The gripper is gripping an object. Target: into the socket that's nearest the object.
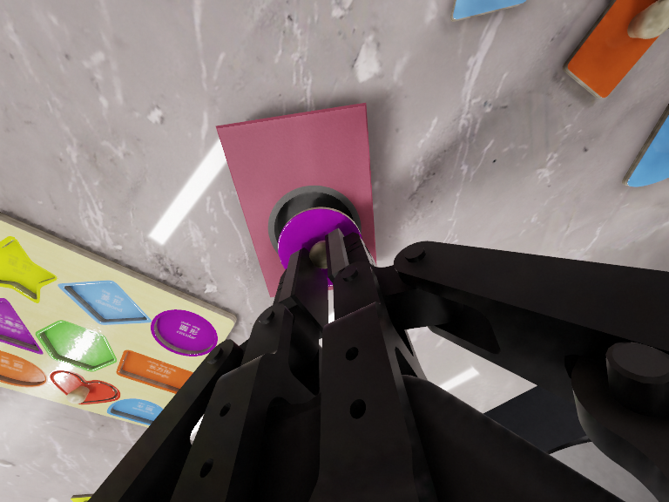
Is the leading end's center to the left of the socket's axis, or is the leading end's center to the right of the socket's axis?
right

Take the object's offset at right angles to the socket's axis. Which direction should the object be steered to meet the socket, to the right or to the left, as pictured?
It should be steered to the left.

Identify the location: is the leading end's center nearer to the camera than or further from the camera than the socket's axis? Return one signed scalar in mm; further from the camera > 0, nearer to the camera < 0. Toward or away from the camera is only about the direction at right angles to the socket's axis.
4
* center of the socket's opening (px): (315, 232)
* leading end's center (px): (321, 248)
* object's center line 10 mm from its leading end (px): (320, 256)
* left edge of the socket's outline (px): (274, 228)
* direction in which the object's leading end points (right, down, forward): [-0.02, -0.42, 0.91]
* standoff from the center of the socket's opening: 10 mm
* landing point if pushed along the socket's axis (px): (321, 239)
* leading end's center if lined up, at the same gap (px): (314, 240)
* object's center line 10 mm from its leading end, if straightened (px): (320, 257)
